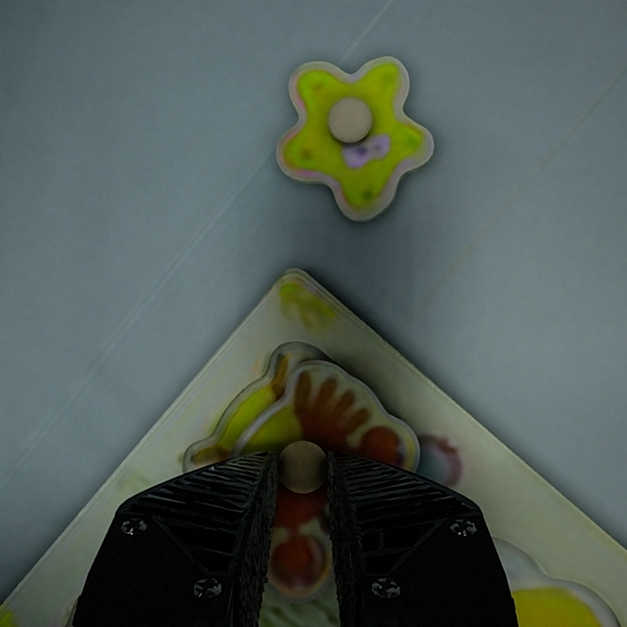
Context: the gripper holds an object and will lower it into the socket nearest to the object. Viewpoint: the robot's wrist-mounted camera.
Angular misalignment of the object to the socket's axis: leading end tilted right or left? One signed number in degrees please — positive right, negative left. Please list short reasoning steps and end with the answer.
Leading end at (307, 477)
10 mm back along its center line: (307, 475)
If it were straight, that would be at (300, 484)
The difference has a component of 6.3 px right
At about 3.81 px/mm, that's 6.3 / 3.81 = 1.7 mm
Its back end leans asin(1.7 / 10) = 10° that way, so its leading end points left
Final answer: -10

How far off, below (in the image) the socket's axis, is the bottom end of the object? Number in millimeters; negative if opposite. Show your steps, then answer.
Leading end at (307, 477), socket at (284, 449)
Gap along the axis ≈ 18.7 mm
Pushed straight in, it lands at (317, 466)
Its miss has a component of 15.8 px toward the bottom of the picture
Scale that way ≈ 3.37 px/mm
Offset = 15.8 / 3.37 = 4.7 mm
Final answer: 4.7

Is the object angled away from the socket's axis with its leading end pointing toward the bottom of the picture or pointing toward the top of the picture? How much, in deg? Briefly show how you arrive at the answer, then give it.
Leading end at (307, 477)
10 mm back along its center line: (307, 475)
If it were straight, that would be at (300, 484)
The difference has a component of 8.7 px toward the top of the picture
At about 3.89 px/mm, that's 8.7 / 3.89 = 2.2 mm
Its back end leans asin(2.2 / 10) = 13° that way, so its leading end points toward the bottom of the picture
Final answer: down, 13°

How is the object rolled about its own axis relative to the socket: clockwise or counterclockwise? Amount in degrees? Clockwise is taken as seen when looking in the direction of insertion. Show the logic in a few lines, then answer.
Across its leading end, its midline runs from (246, 426) to (369, 531)
Matched to the socket, that would run from (250, 421) to (365, 535)
So it's rolled about 4° counterclockwise
Final answer: counterclockwise, 4°
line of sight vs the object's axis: 3°
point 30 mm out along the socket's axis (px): (262, 466)
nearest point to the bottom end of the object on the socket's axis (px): (271, 459)
